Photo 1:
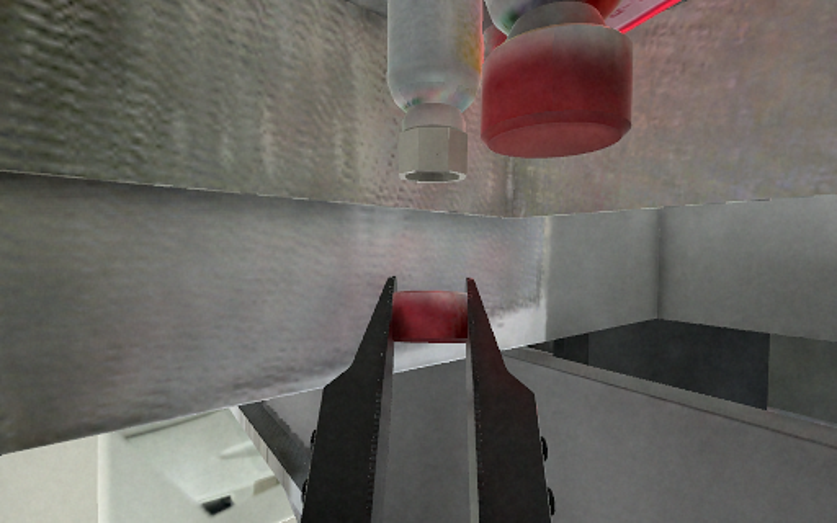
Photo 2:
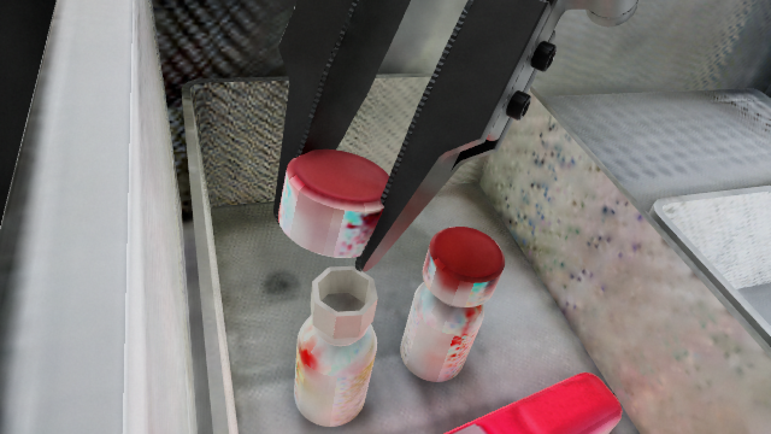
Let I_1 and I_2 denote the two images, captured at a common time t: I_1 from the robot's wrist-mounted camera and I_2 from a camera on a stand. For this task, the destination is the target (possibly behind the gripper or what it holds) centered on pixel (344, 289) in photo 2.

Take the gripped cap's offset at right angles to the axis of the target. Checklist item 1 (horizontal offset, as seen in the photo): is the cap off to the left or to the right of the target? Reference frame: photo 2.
Left

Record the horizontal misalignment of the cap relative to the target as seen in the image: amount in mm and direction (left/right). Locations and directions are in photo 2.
5.2 mm left

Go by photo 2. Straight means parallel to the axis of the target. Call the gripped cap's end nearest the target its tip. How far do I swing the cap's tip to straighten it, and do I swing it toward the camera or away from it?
10°, away from the camera

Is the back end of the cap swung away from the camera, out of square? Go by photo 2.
Yes

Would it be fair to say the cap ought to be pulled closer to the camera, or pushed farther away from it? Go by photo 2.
pushed

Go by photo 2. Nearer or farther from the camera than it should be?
nearer

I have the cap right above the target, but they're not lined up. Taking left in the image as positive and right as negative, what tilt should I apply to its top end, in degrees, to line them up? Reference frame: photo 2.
6°

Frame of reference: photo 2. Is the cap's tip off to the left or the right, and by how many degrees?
The left, 6°

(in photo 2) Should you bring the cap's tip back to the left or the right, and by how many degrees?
The right, 6°
